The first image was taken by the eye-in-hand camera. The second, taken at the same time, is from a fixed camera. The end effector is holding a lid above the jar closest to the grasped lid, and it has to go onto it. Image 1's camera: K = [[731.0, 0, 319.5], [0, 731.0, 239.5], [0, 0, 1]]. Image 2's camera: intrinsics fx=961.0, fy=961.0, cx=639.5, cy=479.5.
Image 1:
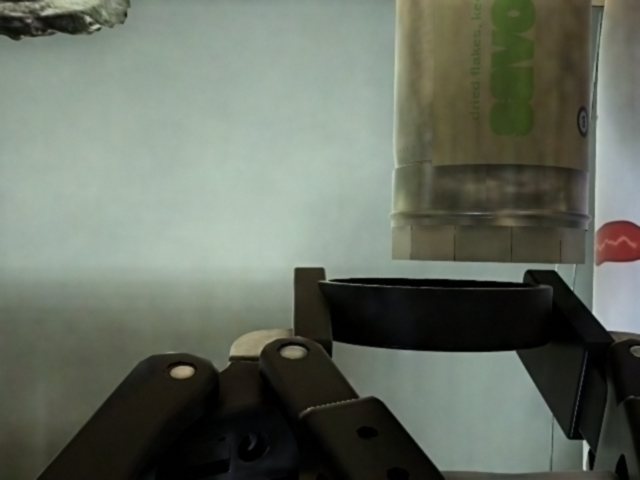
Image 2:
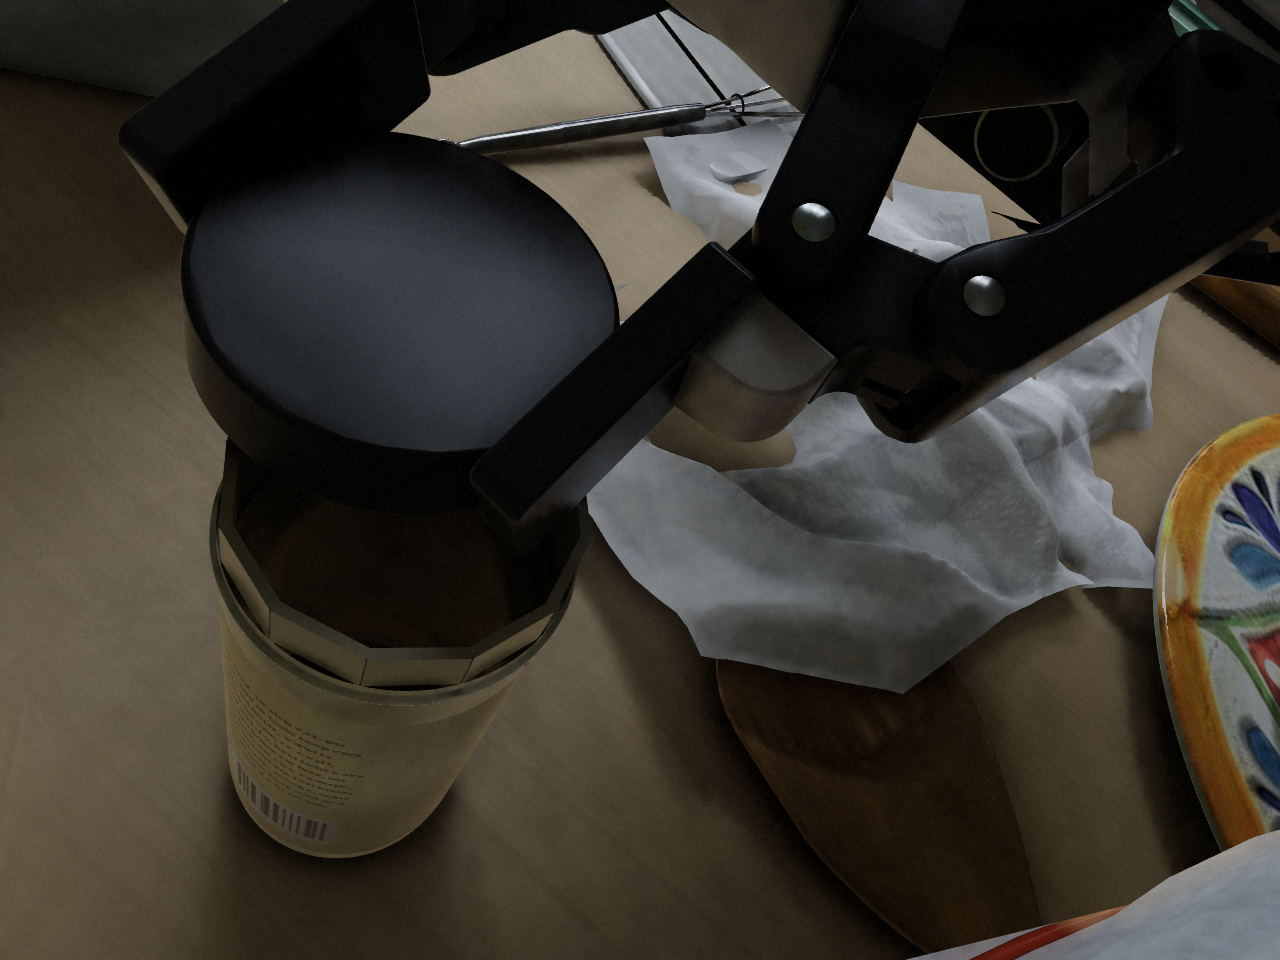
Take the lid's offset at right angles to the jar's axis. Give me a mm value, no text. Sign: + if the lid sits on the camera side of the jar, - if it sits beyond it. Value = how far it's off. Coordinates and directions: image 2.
-18
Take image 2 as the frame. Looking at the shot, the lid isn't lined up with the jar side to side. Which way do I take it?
Right
